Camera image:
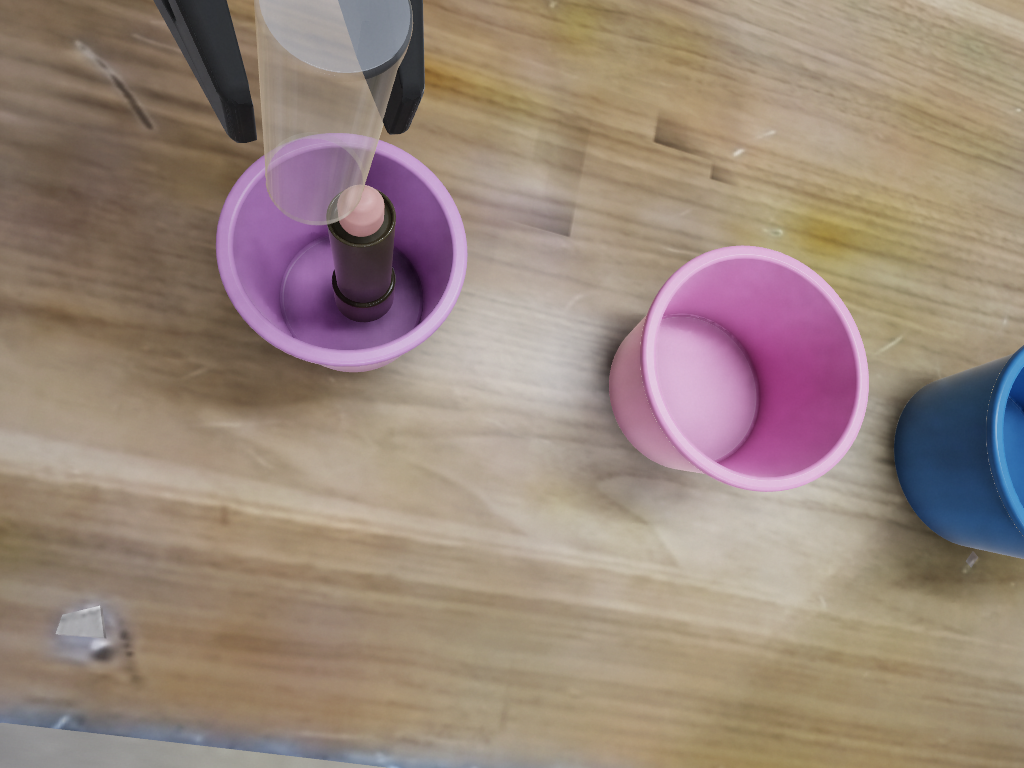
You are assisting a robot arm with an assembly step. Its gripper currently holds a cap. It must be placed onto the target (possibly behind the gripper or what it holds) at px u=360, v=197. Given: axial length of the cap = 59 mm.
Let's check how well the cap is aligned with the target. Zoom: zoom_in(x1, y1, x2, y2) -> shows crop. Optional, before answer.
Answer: zoom_in(210, 80, 430, 300)
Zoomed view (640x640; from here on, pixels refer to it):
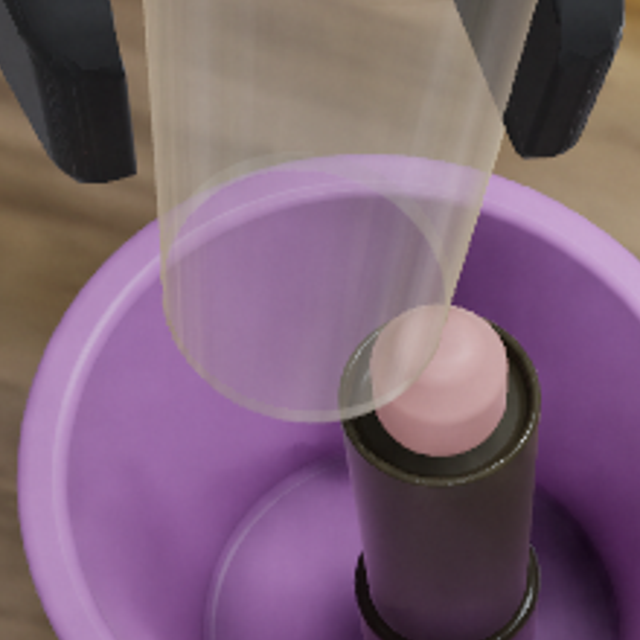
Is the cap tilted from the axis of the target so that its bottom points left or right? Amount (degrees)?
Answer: 7° left
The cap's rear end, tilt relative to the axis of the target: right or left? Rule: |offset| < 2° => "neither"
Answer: Right
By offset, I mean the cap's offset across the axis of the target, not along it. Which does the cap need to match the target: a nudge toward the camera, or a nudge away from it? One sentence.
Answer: It needs a nudge toward the camera.
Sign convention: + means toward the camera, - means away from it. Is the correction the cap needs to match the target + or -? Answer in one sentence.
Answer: The correction is +.
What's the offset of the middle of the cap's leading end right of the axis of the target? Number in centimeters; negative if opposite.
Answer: -0.90
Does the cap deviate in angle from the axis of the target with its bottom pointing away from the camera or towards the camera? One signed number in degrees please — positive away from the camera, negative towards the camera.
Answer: 7
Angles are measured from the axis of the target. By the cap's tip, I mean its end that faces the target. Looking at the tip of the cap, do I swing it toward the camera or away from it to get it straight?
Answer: Toward
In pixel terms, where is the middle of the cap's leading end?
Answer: [307, 295]
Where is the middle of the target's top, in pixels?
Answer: [438, 340]
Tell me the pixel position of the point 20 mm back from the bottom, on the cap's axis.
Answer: [318, 178]
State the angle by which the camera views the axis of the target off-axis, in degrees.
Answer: 26
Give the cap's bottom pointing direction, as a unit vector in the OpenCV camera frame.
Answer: [-0.33, 0.07, 0.94]
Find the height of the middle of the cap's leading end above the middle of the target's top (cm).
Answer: 0.17
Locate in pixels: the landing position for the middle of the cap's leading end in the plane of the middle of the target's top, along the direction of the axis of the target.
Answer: [310, 306]
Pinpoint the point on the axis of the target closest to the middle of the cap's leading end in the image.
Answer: [437, 330]
